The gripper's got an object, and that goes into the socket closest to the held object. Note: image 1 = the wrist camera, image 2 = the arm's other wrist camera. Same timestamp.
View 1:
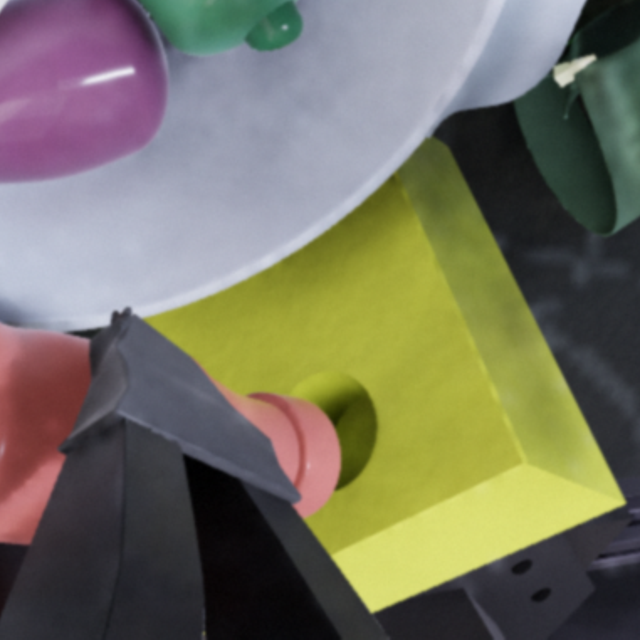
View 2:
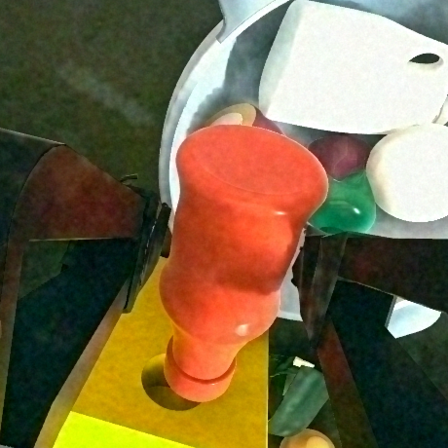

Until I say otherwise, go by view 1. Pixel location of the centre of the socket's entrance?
(323, 431)
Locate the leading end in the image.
(293, 457)
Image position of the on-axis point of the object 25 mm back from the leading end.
(191, 449)
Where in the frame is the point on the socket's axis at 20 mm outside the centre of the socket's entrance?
(256, 407)
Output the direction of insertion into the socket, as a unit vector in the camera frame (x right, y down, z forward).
[0.74, 0.32, 0.59]
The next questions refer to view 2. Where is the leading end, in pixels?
(197, 371)
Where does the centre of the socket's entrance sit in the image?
(174, 380)
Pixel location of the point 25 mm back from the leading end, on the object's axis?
(211, 317)
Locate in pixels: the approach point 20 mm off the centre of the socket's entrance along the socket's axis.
(188, 339)
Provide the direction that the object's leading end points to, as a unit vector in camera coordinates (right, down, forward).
[-0.16, 0.80, 0.58]
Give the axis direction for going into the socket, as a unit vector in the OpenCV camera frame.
[-0.24, 0.85, 0.48]
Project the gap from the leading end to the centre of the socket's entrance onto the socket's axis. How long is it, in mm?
20.1 mm
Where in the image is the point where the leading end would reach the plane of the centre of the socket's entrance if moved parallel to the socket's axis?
(181, 414)
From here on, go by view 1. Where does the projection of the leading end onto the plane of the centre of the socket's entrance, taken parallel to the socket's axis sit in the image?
(363, 480)
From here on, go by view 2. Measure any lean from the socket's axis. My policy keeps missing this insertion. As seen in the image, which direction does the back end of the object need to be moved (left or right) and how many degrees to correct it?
Right, 3.1 degrees
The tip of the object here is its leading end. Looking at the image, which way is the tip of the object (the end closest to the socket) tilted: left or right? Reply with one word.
right
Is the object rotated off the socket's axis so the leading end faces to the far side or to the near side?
far side
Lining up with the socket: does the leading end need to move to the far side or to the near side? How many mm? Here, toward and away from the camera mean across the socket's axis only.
far side, 11.5 mm
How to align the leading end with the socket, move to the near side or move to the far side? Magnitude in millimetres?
far side, 11.5 mm
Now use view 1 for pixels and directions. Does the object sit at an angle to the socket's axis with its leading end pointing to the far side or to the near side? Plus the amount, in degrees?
far side, 1.8°
